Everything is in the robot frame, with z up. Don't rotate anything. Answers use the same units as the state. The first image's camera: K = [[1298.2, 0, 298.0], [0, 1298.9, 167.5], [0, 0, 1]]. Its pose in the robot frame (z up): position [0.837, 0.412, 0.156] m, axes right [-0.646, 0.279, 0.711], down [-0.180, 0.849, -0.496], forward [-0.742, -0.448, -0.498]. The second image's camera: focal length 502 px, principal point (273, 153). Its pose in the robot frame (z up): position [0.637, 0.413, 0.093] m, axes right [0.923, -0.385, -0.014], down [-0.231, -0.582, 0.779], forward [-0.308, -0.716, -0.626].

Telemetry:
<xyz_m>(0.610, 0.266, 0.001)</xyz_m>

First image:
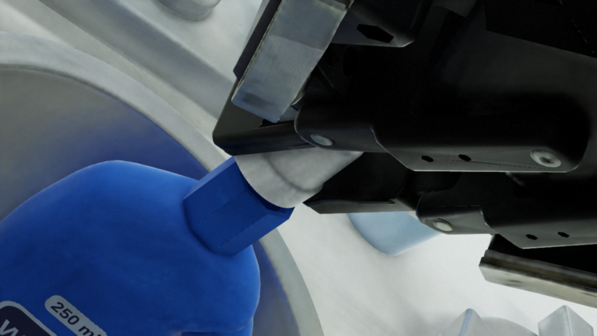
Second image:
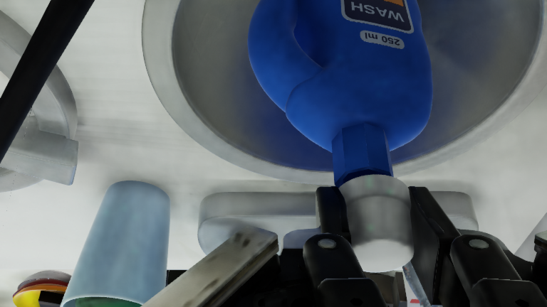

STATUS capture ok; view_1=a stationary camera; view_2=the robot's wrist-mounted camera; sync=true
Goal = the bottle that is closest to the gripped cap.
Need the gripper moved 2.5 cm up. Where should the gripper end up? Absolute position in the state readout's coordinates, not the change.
(0.610, 0.266, 0.026)

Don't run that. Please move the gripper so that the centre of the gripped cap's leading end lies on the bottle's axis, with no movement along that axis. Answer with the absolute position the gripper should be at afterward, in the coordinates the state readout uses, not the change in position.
(0.609, 0.270, 0.001)
